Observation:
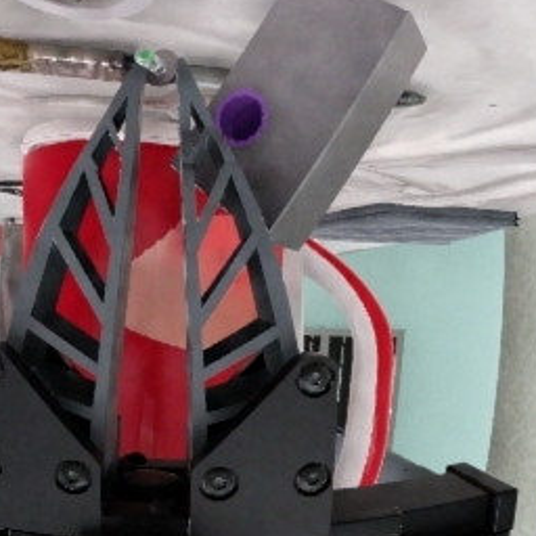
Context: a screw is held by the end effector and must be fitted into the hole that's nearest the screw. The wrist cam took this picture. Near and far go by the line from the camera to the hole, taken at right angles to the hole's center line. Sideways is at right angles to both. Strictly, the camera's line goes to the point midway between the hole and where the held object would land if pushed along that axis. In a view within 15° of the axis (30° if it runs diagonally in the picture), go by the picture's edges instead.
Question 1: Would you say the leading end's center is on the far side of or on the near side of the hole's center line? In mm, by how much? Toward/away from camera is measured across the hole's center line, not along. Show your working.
Leading end at (166, 71), hole at (240, 117)
Gap along the axis ≈ 24.8 mm
Pushed straight in, it lands at (224, 108)
Its miss has a component of 18.4 px to the far side
Scale that way ≈ 3.43 px/mm
Offset = 18.4 / 3.43 = 5.4 mm
Answer: far side, 5.4 mm
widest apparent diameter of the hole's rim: 49 px
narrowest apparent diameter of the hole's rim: 40 px
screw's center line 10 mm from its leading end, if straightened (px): (137, 52)
